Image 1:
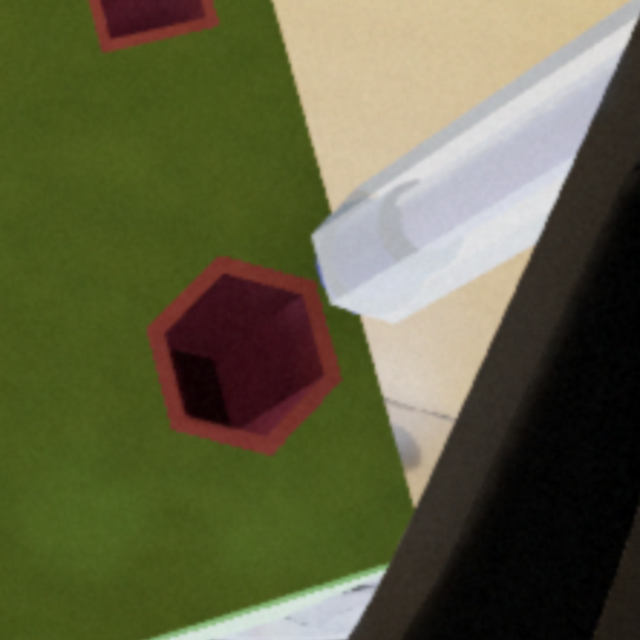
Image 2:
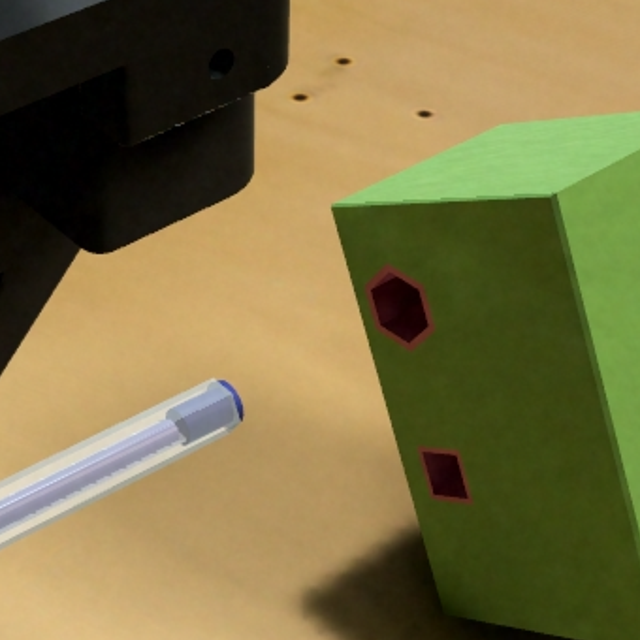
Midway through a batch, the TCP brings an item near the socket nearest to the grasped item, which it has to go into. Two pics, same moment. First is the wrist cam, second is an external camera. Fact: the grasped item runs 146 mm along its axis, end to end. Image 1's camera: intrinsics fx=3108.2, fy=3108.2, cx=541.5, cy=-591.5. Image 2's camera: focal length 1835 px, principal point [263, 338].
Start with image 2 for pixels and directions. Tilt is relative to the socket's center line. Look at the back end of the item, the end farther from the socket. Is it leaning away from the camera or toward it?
Away
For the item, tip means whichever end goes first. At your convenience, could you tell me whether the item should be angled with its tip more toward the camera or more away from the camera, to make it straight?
Away
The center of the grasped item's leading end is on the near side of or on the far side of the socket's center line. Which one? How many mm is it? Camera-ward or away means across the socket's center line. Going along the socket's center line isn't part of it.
2.3 mm to the near side
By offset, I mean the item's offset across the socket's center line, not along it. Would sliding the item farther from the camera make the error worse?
No
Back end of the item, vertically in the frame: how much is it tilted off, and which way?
2°, up
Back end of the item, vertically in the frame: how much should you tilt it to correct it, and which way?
2°, down
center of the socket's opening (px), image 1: [244, 354]
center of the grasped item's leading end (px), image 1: [367, 267]
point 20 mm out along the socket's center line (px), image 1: [323, 298]
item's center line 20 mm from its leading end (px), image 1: [498, 186]
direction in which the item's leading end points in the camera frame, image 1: [-0.40, 0.44, 0.80]
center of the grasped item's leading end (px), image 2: [229, 398]
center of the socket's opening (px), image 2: [399, 307]
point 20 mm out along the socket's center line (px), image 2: [304, 358]
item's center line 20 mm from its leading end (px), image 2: [110, 457]
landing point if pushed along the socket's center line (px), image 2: [408, 302]
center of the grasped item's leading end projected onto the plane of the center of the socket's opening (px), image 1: [218, 373]
